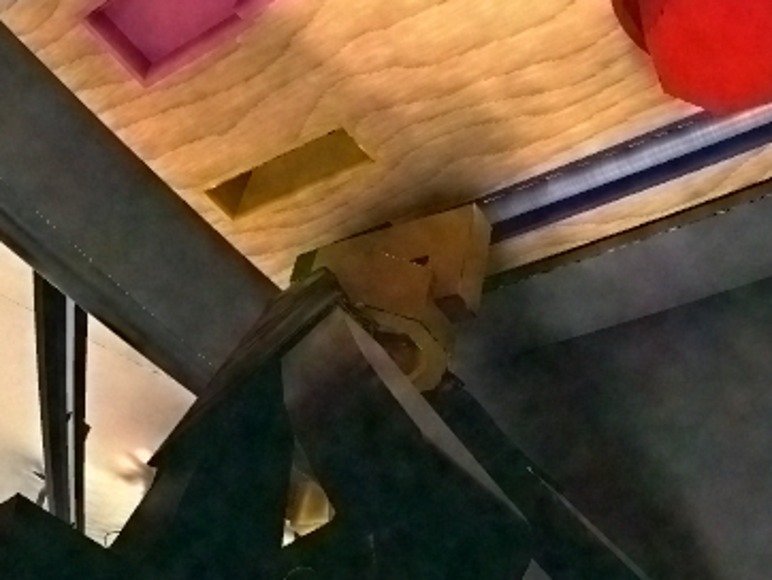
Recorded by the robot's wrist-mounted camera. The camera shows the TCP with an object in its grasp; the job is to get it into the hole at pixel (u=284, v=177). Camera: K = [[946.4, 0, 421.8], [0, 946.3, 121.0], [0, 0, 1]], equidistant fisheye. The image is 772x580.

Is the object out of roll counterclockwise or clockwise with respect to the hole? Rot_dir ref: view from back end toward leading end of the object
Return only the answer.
Clockwise

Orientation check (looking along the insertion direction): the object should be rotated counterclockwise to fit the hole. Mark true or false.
True

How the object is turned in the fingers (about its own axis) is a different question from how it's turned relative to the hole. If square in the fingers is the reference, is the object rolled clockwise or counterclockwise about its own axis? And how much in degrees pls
6° clockwise
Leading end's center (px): [402, 237]
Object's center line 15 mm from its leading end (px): [387, 297]
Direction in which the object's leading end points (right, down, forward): [0.17, -0.64, 0.75]
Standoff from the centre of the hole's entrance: 9.9 mm
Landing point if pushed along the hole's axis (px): [410, 200]
